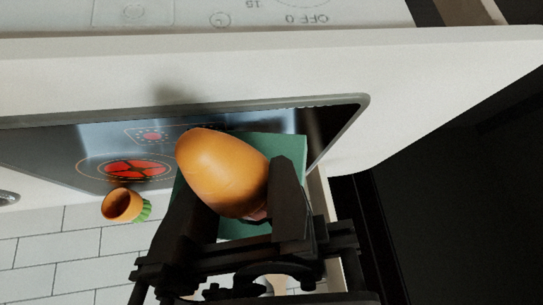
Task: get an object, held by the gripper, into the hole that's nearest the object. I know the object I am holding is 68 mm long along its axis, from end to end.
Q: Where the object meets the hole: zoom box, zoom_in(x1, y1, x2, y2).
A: zoom_in(180, 120, 340, 280)
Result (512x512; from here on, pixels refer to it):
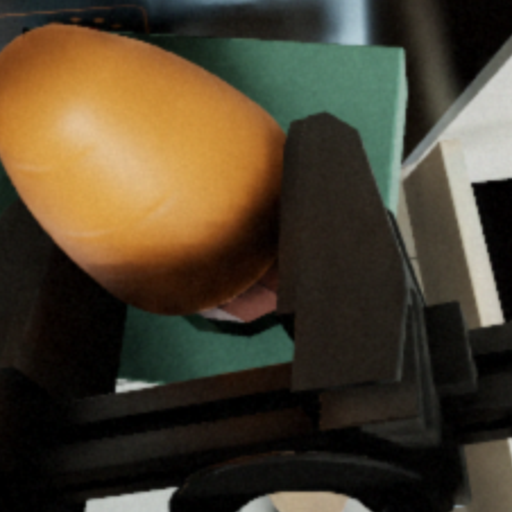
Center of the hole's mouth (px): [238, 232]
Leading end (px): [242, 234]
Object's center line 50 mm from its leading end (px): [102, 124]
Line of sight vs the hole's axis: 16 degrees
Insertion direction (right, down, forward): [0.16, 0.31, 0.94]
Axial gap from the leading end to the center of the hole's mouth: 3.1 mm
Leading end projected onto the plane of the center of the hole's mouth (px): [246, 237]

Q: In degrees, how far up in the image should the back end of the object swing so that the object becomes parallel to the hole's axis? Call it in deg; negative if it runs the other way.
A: -8

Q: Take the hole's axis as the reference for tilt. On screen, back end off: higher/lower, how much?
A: Higher, 8°

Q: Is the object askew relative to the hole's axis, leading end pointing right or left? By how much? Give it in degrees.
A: Right, 9 degrees

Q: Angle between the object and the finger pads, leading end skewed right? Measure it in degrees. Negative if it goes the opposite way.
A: 0
